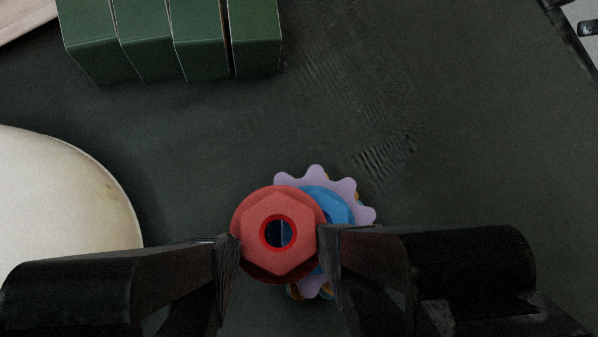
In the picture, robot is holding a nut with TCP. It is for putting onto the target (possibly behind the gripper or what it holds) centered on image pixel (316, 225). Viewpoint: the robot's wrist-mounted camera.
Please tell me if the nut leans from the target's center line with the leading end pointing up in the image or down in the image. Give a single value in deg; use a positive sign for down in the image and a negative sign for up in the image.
-4
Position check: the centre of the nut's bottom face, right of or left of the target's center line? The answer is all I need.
left
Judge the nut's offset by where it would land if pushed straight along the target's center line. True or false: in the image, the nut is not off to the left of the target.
False
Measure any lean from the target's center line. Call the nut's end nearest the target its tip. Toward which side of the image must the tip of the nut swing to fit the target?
Left
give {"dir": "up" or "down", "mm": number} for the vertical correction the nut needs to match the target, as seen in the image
{"dir": "up", "mm": 3}
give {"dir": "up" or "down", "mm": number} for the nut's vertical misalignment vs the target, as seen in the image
{"dir": "down", "mm": 3}
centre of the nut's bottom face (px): (278, 233)
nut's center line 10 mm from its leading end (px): (278, 233)
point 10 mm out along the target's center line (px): (319, 222)
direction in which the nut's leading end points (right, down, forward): [-0.03, 0.17, 0.98]
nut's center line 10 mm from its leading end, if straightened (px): (280, 231)
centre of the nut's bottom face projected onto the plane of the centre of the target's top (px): (278, 234)
